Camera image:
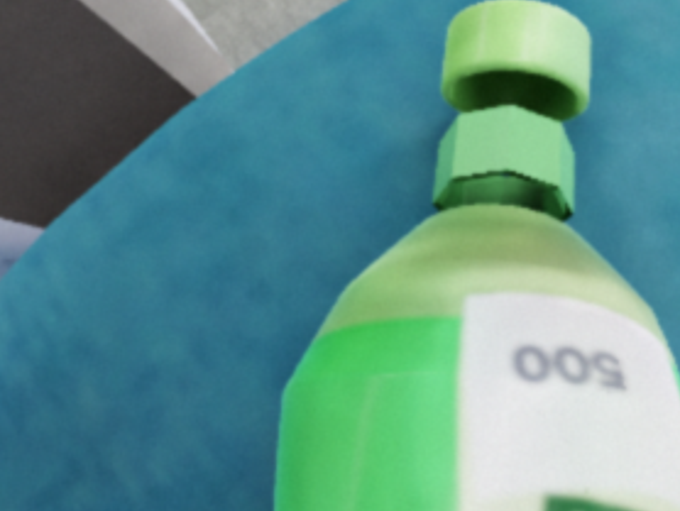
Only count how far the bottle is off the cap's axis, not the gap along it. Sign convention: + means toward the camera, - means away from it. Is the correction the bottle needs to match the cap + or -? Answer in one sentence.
The correction is -.
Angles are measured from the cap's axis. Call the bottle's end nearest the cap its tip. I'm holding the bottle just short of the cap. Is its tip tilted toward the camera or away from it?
Away from the camera.
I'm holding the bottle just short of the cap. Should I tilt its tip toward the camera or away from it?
Toward the camera.
